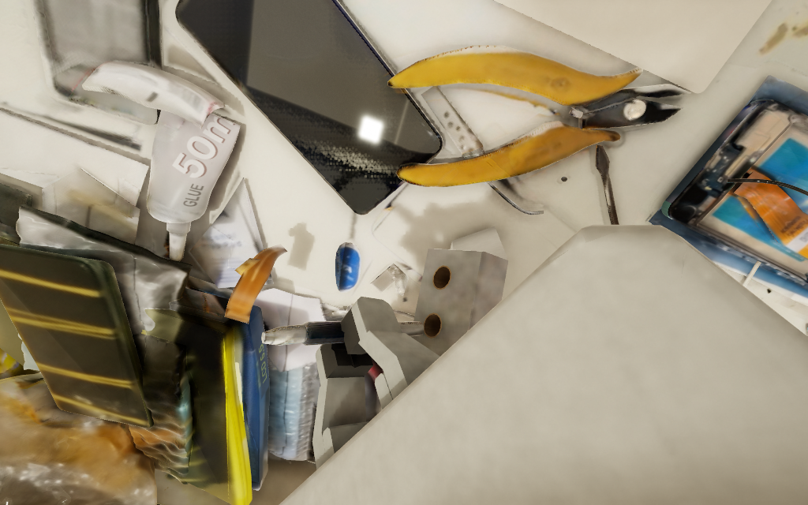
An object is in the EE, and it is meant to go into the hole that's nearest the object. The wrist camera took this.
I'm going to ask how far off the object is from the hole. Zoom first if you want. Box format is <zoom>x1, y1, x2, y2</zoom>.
<zoom>350, 270, 450, 370</zoom>
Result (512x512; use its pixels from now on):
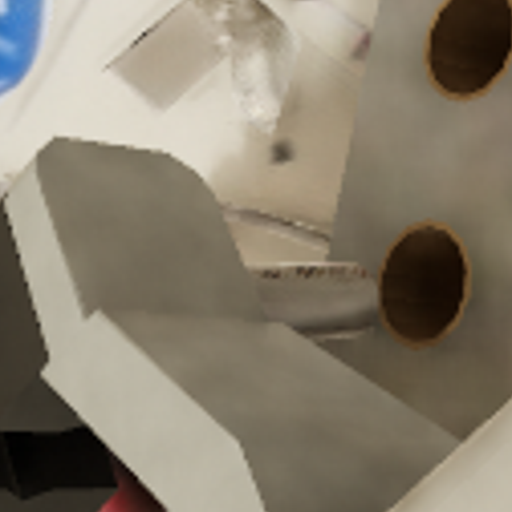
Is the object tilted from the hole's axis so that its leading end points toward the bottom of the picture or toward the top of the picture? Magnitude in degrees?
6.0 degrees up
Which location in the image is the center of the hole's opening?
x=422, y=283
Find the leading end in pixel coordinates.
x=358, y=299
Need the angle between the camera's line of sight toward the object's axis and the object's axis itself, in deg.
41.8
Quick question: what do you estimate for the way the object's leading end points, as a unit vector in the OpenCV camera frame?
[0.70, 0.13, 0.70]
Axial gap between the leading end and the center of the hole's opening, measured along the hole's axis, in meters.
0.0093 m
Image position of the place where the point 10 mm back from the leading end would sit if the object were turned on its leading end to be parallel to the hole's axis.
x=286, y=291
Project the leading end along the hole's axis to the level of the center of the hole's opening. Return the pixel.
x=420, y=305
